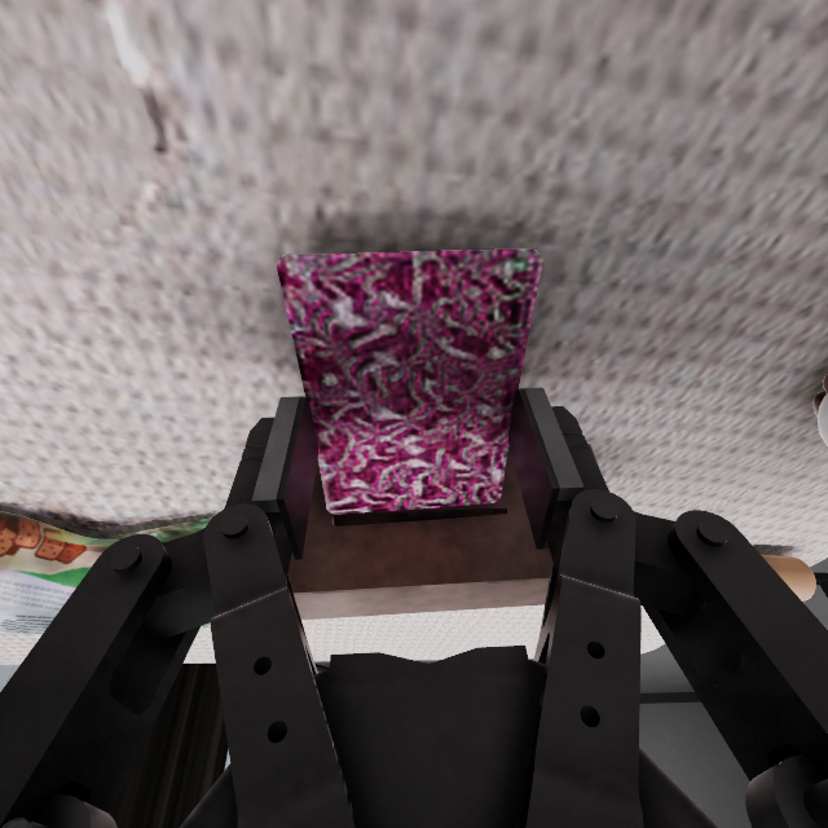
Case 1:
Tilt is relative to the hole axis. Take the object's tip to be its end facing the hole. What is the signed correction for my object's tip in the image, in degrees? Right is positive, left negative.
-3°
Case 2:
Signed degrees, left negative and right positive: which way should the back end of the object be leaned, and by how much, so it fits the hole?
+3°
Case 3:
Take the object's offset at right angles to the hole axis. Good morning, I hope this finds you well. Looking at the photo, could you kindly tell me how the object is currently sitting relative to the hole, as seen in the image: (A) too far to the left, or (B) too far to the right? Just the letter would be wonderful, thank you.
A
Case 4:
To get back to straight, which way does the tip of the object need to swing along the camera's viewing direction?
Away from the camera
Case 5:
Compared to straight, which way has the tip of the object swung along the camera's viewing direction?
Toward the camera
